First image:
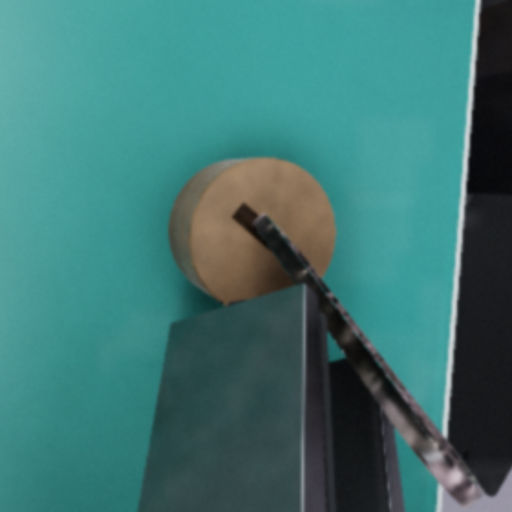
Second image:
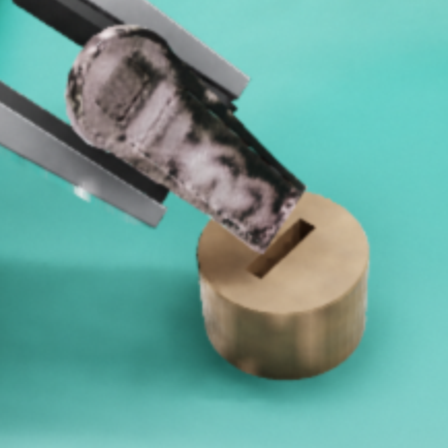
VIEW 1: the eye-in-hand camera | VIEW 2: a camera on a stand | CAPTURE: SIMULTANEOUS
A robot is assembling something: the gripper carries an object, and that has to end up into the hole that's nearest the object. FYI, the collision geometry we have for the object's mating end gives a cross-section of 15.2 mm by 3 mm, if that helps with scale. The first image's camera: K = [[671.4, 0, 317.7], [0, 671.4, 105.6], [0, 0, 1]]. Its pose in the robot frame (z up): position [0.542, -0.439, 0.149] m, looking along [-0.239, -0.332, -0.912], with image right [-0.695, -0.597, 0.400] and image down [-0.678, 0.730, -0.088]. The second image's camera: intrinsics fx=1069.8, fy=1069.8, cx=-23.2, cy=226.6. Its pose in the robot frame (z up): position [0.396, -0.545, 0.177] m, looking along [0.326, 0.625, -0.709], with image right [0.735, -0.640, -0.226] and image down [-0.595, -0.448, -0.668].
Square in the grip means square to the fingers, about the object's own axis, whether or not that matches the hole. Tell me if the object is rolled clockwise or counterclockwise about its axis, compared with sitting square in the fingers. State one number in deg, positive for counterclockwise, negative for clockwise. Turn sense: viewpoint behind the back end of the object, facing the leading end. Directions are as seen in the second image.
-1

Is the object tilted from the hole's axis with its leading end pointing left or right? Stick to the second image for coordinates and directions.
Right

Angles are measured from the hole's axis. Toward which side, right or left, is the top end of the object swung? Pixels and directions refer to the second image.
left

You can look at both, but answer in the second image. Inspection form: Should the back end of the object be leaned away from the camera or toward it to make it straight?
The back end should be leaned 10° away from the camera.

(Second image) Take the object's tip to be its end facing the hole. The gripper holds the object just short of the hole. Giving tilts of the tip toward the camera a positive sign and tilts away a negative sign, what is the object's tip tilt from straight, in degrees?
-10°

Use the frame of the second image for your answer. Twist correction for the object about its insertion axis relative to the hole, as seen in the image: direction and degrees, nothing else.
counterclockwise 3°
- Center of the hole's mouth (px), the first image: (266, 235)
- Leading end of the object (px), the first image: (277, 238)
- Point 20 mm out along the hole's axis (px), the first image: (305, 245)
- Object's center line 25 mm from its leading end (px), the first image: (344, 328)
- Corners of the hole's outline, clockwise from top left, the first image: (243, 201), (300, 252), (289, 267), (231, 217)
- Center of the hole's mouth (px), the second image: (280, 248)
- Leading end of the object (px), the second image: (280, 218)
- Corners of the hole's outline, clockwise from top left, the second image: (244, 269), (299, 218), (316, 227), (261, 279)
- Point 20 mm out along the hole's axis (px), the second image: (277, 172)
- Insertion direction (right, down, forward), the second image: [0.23, 0.67, 0.71]
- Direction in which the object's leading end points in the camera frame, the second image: [0.70, 0.43, 0.57]
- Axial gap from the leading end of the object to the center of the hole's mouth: 8 mm
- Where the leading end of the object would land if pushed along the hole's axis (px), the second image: (281, 246)
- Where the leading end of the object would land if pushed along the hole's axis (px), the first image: (264, 234)

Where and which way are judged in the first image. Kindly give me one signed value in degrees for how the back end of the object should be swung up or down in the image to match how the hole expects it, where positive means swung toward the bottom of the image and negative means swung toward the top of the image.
-26°

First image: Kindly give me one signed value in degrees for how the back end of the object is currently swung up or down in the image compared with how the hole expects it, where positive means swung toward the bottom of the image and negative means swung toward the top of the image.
+26°
